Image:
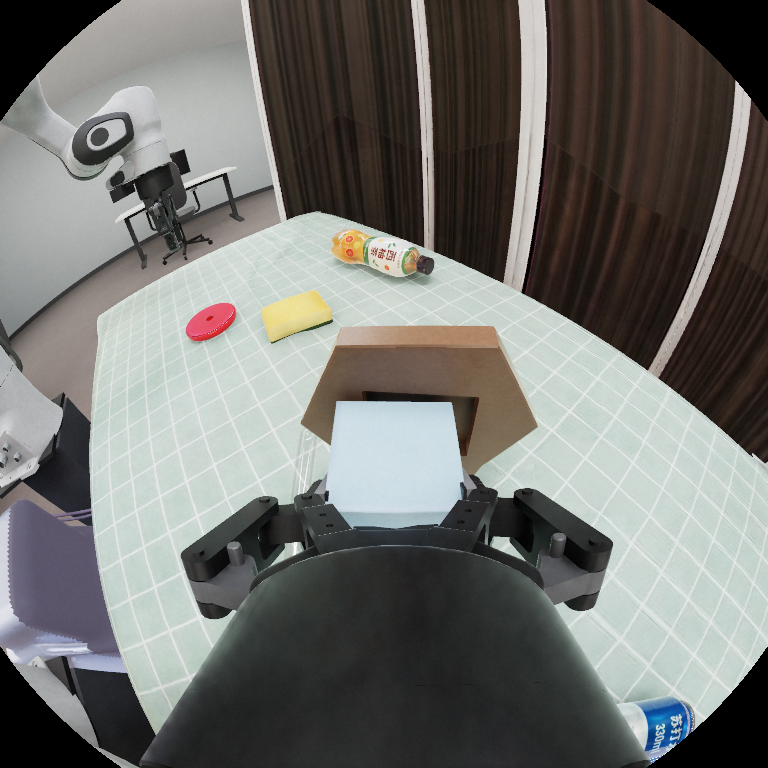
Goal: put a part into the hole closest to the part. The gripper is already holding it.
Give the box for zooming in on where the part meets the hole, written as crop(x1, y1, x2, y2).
crop(210, 270, 540, 600)
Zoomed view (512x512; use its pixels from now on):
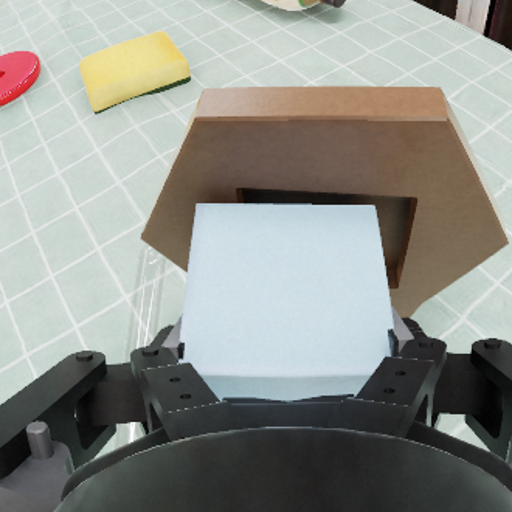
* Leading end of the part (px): (285, 256)

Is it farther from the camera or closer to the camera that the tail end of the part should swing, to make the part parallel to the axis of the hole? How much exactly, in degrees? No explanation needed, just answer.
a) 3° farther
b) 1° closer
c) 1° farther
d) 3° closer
a
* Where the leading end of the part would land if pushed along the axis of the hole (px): (286, 248)
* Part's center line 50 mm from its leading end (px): (286, 365)
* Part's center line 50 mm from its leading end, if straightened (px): (275, 367)

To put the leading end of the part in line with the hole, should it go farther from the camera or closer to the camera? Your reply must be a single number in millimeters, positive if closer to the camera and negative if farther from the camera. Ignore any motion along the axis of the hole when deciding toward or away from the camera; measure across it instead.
3.7

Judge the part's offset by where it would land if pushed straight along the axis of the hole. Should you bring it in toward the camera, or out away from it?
In toward the camera
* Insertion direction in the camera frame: [0.09, -0.74, 0.67]

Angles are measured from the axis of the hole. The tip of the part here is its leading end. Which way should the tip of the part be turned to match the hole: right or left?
Right

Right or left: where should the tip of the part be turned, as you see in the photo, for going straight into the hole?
right
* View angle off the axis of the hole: 55°
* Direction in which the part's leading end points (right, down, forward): [0.01, -0.71, 0.71]
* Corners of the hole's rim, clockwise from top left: (226, 188), (420, 189), (397, 288), (249, 286)
